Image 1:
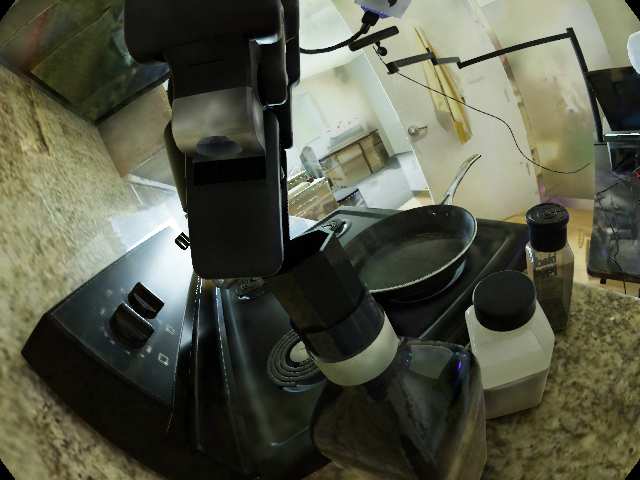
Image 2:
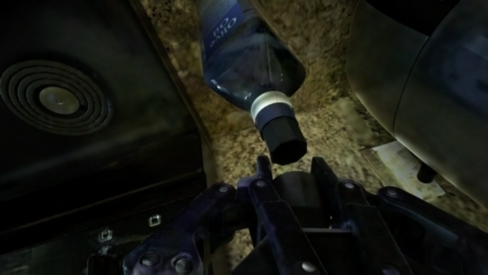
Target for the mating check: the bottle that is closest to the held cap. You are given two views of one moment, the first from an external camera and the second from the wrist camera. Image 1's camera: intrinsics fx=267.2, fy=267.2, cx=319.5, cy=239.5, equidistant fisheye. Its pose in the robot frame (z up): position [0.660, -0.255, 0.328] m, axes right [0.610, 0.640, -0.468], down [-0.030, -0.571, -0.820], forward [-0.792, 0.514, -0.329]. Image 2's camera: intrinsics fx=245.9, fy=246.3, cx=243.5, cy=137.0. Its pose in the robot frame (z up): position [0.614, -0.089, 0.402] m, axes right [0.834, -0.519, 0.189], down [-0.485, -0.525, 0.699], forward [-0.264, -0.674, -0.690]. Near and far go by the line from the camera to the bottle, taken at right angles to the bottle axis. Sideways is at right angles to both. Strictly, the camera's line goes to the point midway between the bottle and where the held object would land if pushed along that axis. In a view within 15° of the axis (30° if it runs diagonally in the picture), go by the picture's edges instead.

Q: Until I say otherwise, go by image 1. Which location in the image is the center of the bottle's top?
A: [294, 251]
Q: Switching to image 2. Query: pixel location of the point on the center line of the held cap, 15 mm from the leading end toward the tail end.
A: [297, 209]
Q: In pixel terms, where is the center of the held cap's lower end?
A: [294, 189]
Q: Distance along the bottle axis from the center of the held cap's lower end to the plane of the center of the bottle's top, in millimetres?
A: 23.7 mm
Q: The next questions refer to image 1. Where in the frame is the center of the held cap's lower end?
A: [234, 194]
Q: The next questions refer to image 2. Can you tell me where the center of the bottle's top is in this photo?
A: [288, 152]
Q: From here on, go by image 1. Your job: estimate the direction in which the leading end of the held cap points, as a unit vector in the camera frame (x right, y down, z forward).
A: [0.33, 0.94, 0.11]
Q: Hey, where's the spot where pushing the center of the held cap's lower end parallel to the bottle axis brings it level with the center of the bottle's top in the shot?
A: [274, 258]
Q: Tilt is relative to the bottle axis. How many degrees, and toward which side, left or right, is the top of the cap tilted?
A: 11.8 degrees, right
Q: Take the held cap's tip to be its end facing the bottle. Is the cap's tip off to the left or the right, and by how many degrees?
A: The left, 11.8°
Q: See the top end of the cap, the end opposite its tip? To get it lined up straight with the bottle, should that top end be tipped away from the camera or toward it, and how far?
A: Toward the camera, 11.2 degrees.
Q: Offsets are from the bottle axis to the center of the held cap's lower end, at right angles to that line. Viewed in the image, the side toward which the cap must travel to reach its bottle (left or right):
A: Right
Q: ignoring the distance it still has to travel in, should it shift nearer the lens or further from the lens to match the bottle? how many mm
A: nearer the lens, 4.2 mm
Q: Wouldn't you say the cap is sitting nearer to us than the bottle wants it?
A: No
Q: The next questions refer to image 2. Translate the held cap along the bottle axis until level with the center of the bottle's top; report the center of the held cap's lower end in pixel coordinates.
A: [282, 160]
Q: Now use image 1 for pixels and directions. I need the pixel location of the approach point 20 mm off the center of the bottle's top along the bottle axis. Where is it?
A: [259, 194]
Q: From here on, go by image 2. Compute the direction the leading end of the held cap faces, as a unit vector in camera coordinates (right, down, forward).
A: [0.03, -0.58, 0.82]
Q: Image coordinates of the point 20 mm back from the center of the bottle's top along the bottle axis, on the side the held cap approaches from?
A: [299, 177]
